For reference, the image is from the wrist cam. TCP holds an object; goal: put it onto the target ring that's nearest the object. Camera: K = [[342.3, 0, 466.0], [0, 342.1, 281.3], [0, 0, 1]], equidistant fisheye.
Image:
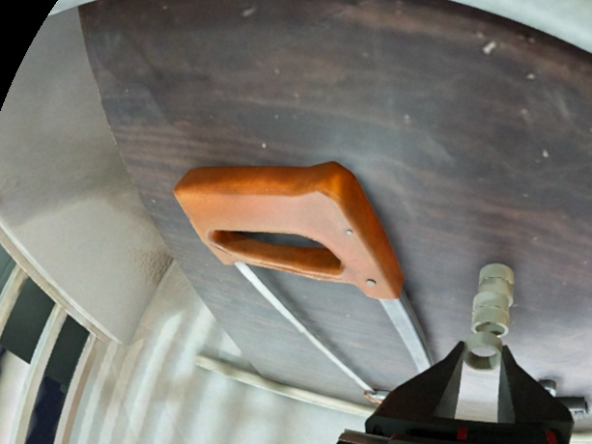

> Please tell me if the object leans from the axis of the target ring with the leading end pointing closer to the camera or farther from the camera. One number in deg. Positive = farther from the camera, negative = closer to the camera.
22
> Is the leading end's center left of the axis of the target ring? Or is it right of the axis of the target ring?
left
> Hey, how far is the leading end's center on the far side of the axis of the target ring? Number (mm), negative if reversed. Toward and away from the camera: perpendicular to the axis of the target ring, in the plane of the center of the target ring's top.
0.2
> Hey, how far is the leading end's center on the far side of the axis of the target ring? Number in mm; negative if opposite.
0.2
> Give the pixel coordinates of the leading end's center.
(484, 345)
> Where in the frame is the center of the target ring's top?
(490, 329)
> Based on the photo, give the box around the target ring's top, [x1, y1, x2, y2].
[471, 321, 508, 338]
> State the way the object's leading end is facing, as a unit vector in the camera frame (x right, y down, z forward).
[0.10, -0.53, 0.84]
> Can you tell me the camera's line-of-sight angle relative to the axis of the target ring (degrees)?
63°
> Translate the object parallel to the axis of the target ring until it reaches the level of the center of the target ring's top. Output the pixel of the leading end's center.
(485, 329)
